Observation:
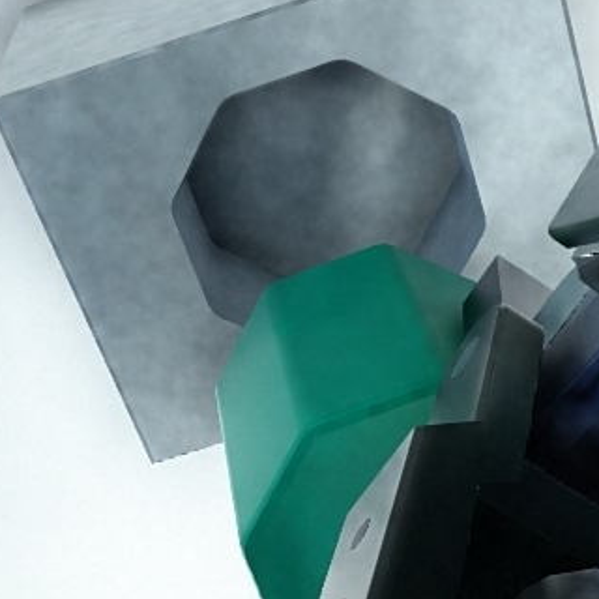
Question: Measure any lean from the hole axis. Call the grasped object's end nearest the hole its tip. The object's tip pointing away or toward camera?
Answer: away
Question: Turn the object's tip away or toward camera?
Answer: toward
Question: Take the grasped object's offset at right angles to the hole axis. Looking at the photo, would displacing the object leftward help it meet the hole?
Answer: Yes
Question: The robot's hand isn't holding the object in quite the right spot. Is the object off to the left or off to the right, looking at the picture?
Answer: It's off to the right.
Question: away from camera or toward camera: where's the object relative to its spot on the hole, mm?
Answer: away from camera, 18 mm
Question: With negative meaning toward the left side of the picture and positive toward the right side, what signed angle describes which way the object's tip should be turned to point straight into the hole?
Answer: +4°
